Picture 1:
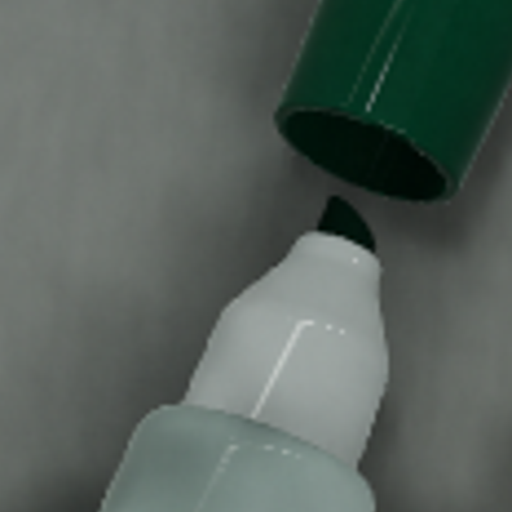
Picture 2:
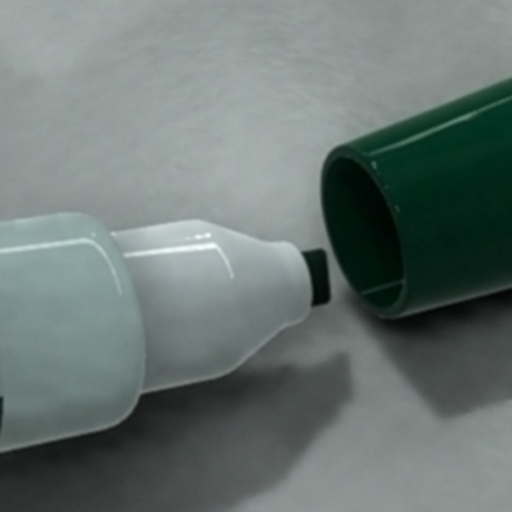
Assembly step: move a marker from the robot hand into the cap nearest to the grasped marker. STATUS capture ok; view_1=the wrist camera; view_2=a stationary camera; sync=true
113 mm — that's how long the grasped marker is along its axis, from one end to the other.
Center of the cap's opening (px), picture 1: [364, 157]
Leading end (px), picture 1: [346, 202]
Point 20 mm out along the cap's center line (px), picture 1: [258, 390]
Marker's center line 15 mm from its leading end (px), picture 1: [280, 369]
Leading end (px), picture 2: [335, 271]
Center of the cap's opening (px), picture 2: [362, 232]
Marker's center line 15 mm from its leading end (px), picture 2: [176, 301]
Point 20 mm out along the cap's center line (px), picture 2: [148, 302]
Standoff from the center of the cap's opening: 3.1 mm
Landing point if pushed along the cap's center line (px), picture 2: [366, 261]
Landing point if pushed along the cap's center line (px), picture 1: [361, 168]
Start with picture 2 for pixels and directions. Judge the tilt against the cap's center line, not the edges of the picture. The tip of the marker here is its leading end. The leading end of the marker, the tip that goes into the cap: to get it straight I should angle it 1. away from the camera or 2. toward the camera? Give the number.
2
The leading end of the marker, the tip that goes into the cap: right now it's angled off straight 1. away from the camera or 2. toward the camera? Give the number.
1
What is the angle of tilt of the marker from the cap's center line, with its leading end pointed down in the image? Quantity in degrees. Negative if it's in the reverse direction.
7
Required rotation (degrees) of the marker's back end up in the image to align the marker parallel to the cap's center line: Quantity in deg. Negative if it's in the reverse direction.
-7
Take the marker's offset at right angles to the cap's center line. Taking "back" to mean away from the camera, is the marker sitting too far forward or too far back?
too far back
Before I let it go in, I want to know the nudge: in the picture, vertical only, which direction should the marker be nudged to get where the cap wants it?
Up
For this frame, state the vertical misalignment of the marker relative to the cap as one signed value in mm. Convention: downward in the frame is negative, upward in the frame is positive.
-2.4 mm
